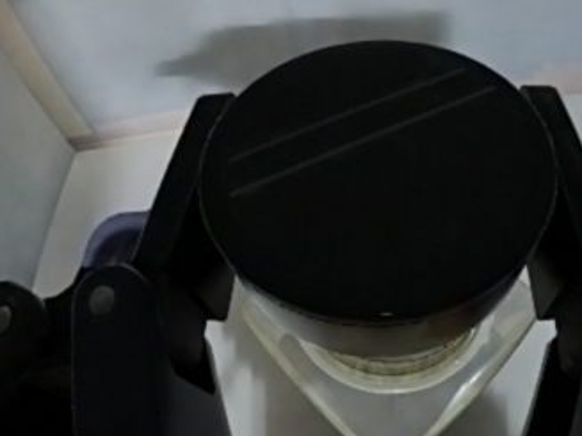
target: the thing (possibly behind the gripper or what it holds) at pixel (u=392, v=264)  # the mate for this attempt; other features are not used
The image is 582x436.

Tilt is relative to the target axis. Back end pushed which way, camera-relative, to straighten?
Toward the camera.
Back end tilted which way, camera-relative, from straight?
Away from the camera.
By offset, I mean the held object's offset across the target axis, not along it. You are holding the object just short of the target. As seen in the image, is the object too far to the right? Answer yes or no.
No
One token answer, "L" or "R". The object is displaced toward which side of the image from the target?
L
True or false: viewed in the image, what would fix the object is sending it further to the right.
True
